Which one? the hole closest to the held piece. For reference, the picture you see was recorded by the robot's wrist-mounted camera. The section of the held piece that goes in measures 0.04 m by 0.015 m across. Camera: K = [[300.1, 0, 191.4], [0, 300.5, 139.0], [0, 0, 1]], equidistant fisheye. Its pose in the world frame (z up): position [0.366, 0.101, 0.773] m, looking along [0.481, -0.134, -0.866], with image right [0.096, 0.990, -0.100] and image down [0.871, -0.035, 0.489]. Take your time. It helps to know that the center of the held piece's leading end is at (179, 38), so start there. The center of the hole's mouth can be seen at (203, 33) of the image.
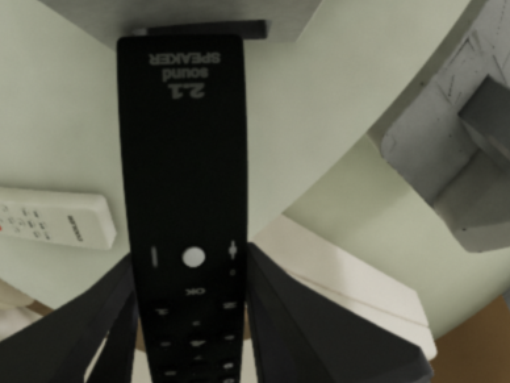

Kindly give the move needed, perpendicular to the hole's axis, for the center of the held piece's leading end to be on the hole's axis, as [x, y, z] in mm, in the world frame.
[0.4, 8.0, -0.8]
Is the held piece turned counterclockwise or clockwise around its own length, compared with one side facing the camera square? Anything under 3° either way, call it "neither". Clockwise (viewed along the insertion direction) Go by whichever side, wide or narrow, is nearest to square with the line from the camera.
Clockwise
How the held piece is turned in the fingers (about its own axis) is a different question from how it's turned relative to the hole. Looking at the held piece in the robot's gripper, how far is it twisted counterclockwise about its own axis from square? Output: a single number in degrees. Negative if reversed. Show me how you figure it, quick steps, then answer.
Across its leading end, its midline runs from (119, 41) to (237, 38)
Square in the fingers, that would run from (120, 42) to (238, 36)
So it's rolled about 6° clockwise
So: -6
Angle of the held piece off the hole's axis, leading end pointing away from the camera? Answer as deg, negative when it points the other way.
-5
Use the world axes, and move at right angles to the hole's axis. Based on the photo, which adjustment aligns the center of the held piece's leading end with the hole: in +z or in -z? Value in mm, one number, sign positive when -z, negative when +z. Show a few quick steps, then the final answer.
Move right ≈ 8.0 mm, along [0.06, 0.99, -0.11]
Move away from the camera ≈ -0.1 mm, along [0.48, -0.12, -0.87]
z: 8.0 × -0.11 + -0.1 × -0.87 = -0.8 mm
So: 0.8
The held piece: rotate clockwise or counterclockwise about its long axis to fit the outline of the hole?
Counterclockwise
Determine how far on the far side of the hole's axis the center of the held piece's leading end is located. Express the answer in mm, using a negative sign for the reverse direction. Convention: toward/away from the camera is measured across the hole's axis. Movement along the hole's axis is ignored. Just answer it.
0.1
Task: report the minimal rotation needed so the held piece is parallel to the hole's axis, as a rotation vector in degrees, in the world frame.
[0, -5, 0]
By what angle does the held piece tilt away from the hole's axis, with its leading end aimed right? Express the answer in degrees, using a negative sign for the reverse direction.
0
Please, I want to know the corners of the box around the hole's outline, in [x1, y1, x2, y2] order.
[130, 19, 273, 46]
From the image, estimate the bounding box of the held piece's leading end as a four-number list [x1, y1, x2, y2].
[116, 32, 243, 46]
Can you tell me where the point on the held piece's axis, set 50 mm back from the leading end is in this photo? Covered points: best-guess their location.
(185, 188)
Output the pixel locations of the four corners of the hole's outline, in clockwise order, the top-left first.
(130, 30), (273, 19), (266, 39), (147, 46)
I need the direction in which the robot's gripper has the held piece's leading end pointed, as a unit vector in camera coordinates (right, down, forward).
[-0.04, -0.99, -0.10]
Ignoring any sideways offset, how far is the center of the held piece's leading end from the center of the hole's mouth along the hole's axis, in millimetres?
1.5 mm
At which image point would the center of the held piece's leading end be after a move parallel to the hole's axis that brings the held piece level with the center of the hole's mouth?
(179, 34)
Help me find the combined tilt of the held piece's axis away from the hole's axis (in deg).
5°
